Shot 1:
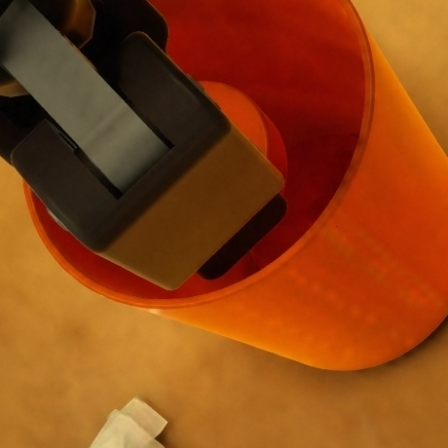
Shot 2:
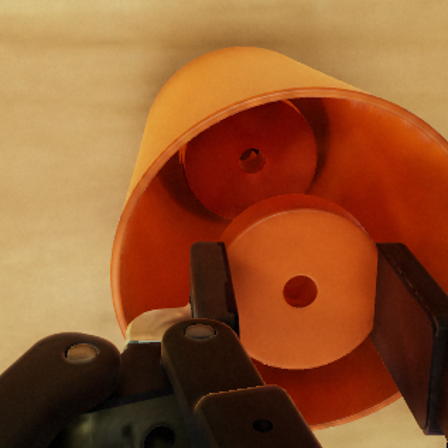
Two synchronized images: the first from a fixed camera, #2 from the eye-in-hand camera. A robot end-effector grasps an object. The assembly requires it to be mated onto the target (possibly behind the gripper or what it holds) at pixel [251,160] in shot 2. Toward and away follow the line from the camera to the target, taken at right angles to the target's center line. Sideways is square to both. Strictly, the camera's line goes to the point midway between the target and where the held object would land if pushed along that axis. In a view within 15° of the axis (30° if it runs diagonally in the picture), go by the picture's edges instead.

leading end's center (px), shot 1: [204, 184]
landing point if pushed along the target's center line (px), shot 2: [258, 194]
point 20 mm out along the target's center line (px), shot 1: [281, 181]
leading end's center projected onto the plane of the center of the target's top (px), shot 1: [294, 251]
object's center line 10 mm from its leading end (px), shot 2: [300, 291]
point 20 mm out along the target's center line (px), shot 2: [265, 189]
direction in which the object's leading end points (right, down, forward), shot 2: [-0.03, -0.20, 0.98]
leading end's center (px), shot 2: [292, 271]
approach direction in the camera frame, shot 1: [0.40, 0.31, 0.86]
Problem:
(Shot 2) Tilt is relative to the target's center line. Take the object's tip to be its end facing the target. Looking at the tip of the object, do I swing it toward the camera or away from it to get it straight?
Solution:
Toward
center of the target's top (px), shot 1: [320, 211]
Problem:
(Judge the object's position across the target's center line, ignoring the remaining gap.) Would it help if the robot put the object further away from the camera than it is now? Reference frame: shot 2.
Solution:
No
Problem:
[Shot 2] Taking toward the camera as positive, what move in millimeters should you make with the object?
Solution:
10.1 mm
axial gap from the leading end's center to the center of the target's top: 43.4 mm
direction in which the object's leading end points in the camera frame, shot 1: [0.37, 0.40, 0.84]
